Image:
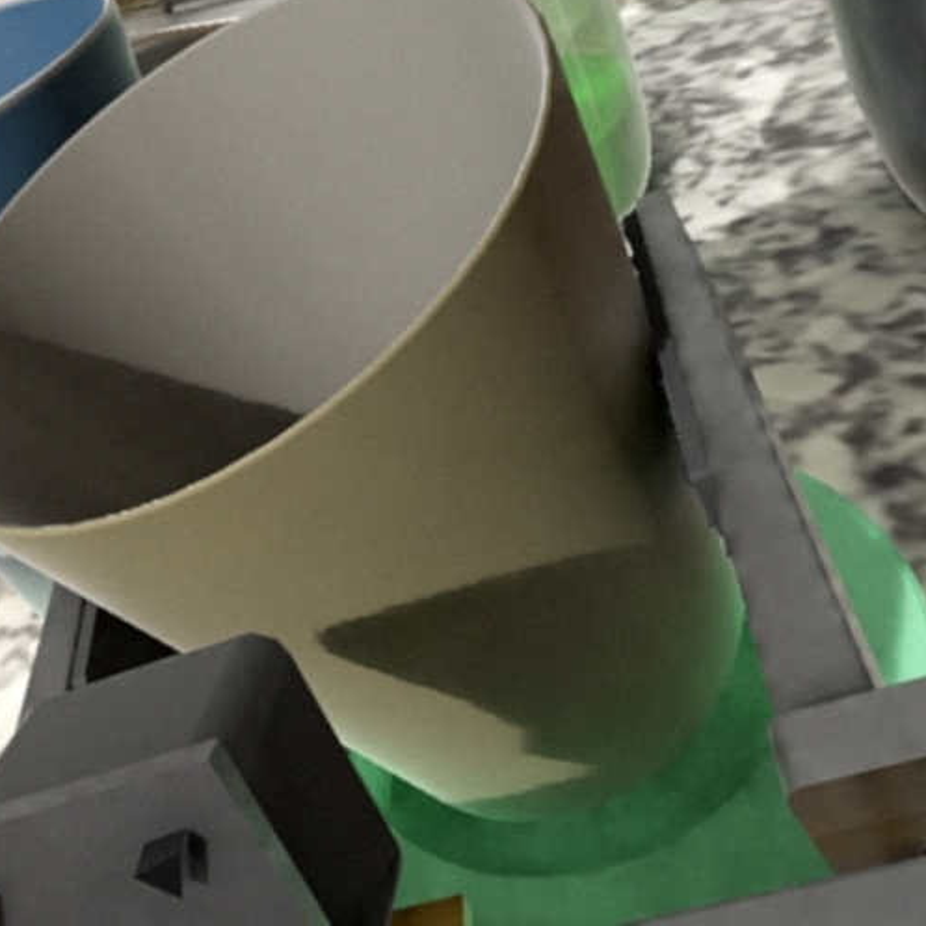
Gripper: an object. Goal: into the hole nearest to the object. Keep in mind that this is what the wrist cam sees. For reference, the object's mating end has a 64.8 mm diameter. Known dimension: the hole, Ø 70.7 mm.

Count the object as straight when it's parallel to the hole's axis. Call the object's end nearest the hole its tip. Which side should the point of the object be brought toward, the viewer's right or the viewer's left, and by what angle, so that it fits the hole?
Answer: The viewer's left, 11°
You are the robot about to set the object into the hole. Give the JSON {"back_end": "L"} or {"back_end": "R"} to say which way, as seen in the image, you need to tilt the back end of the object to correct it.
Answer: {"back_end": "R"}
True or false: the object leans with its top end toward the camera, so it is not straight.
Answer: True
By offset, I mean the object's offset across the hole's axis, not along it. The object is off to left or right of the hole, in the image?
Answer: Right
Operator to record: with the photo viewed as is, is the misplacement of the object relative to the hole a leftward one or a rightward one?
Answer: Rightward
